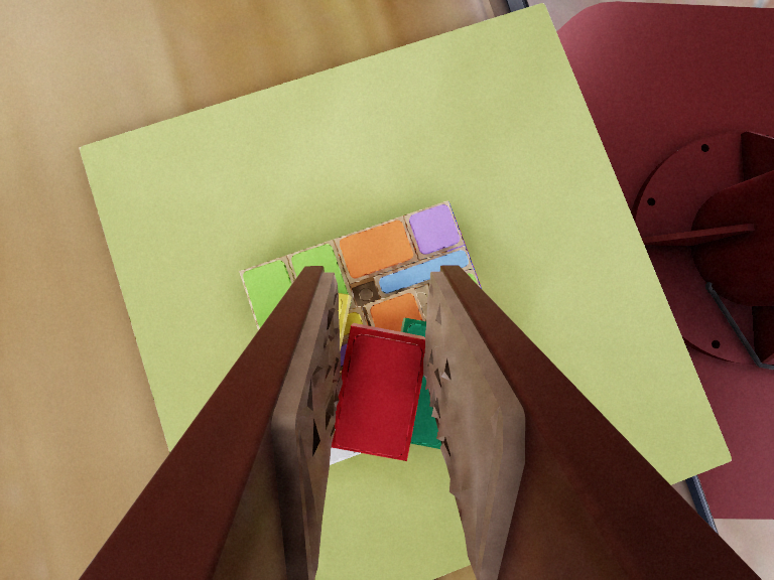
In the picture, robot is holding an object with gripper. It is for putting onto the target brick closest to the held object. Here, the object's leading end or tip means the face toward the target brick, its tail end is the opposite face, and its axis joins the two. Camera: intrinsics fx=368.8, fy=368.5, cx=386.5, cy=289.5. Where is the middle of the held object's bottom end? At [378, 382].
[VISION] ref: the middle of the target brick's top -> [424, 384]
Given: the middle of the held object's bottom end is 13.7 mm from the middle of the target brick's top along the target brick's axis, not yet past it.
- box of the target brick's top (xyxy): [387, 322, 460, 447]
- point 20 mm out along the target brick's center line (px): [437, 400]
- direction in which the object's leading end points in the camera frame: [-0.04, 0.03, 1.00]
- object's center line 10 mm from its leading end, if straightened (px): [378, 391]
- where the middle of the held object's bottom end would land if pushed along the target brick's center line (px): [378, 374]

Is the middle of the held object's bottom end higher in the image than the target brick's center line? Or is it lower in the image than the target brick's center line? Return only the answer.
higher

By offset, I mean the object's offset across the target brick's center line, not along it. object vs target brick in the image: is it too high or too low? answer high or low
high

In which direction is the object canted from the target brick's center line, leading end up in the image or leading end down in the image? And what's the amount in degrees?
up, 3°

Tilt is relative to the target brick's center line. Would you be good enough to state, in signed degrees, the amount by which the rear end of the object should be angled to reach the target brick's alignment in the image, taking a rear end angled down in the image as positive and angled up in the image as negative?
-3°
